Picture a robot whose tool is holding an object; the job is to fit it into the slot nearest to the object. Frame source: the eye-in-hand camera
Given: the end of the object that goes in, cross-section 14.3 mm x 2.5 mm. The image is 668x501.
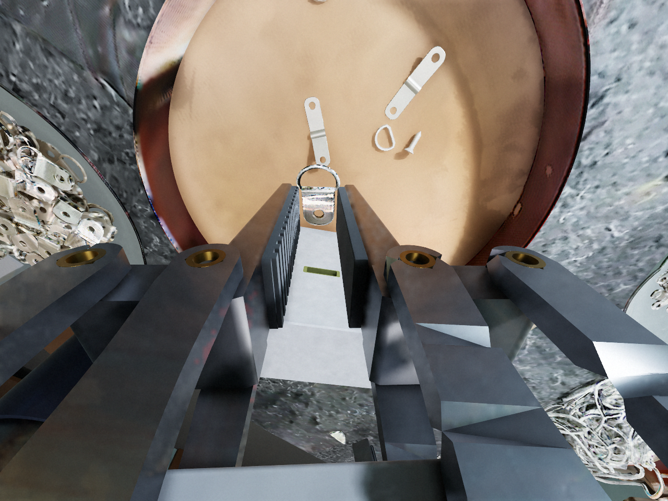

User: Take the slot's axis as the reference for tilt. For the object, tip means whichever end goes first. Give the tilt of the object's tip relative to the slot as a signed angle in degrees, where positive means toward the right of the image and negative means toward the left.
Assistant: +8°

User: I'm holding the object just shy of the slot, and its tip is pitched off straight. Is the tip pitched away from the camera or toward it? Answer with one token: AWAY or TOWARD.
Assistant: AWAY

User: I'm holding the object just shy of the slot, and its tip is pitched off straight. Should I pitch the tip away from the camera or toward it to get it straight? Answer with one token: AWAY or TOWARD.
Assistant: TOWARD

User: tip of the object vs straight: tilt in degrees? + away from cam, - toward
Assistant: +14°

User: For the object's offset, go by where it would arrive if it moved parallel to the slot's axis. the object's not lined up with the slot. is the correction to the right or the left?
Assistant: to the right
